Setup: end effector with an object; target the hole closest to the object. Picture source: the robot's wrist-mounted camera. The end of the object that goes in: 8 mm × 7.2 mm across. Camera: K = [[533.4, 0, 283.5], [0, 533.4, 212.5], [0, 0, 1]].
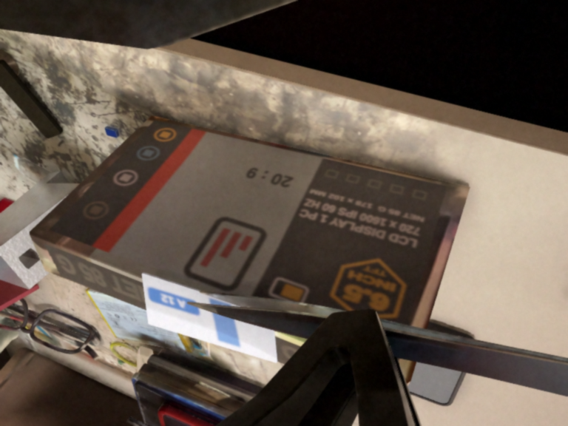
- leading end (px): (193, 297)
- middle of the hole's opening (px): (29, 258)
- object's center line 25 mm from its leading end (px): (236, 306)
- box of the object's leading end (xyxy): [186, 290, 200, 304]
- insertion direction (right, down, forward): [-0.73, -0.04, 0.68]
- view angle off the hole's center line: 22°
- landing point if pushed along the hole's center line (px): (36, 259)
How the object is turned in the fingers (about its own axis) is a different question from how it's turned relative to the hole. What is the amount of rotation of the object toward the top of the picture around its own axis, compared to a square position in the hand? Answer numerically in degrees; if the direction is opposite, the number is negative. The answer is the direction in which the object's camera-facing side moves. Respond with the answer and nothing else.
+6
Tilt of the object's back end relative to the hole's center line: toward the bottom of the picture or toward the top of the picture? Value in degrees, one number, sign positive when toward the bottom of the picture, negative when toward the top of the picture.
-1
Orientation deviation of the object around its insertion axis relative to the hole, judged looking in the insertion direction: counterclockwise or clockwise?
clockwise
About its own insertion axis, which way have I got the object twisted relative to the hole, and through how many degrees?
Clockwise, through 6 degrees.
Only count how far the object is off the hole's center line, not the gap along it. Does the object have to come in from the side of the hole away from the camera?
Yes
